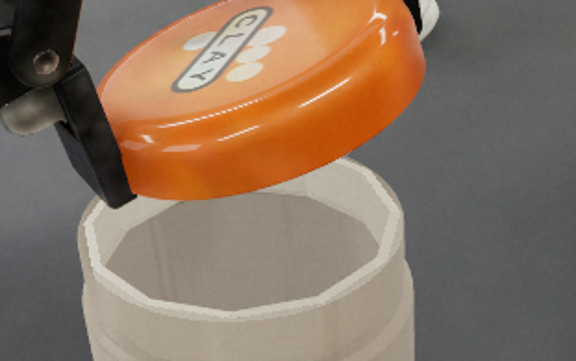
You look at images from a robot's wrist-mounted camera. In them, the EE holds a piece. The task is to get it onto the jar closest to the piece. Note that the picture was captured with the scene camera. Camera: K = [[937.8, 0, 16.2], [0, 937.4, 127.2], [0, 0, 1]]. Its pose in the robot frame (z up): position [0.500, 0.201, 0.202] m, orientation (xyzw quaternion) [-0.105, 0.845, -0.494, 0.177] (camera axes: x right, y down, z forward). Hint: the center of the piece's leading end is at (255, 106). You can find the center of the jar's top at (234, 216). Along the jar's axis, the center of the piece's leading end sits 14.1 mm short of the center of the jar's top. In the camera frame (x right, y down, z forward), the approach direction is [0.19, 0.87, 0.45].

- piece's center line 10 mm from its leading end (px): (241, 68)
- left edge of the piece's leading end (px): (106, 154)
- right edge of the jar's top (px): (396, 205)
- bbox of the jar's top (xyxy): [84, 141, 396, 315]
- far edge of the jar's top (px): (229, 141)
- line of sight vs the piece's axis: 64 degrees
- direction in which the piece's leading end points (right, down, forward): [0.42, 0.83, 0.36]
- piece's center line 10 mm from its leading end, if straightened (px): (252, 66)
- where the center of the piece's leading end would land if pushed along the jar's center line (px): (260, 160)
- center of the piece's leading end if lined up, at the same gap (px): (228, 160)

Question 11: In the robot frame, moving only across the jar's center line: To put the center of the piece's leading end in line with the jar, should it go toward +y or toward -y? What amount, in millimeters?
23.4 mm +y

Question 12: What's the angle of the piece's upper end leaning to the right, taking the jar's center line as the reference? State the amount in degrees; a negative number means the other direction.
-14

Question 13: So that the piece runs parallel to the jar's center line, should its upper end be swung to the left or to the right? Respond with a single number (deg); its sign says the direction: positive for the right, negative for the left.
14

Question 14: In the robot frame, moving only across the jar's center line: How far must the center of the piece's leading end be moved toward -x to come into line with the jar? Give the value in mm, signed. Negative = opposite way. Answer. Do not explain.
-2.1

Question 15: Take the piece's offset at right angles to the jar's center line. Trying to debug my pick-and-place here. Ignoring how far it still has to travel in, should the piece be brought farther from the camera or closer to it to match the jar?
Closer

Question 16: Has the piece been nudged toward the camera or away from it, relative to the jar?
Away from it

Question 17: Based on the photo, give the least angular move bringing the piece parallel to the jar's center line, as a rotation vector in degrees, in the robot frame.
[2, -14, 0]

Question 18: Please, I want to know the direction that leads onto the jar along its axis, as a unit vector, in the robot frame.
[0.00, 0.00, -1.00]

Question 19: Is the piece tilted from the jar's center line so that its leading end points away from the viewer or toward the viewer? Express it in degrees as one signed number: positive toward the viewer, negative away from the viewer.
1
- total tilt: 14 degrees
